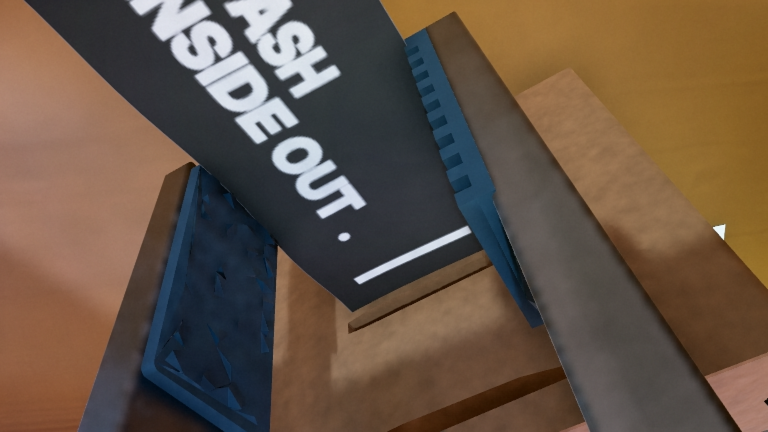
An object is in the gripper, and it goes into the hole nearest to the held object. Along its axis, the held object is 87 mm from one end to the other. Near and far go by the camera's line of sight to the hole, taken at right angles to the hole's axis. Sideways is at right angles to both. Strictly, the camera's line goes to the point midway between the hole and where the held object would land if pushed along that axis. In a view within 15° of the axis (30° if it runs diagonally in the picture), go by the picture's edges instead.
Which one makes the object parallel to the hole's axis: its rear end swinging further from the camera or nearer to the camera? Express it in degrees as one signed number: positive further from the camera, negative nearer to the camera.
+4
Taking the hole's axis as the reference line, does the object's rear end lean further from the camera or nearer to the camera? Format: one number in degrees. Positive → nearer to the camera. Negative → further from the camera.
+4
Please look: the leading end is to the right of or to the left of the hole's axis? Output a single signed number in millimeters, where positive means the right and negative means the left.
+1.6
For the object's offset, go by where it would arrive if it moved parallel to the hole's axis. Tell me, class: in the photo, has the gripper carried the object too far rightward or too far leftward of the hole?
It has carried it too far rightward.
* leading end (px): (429, 275)
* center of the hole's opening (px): (429, 287)
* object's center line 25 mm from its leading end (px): (376, 208)
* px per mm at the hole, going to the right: 4.4
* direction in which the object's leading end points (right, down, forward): [0.46, 0.58, 0.67]
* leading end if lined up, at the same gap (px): (422, 278)
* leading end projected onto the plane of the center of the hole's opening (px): (436, 284)
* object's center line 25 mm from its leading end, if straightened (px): (373, 203)
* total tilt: 4°
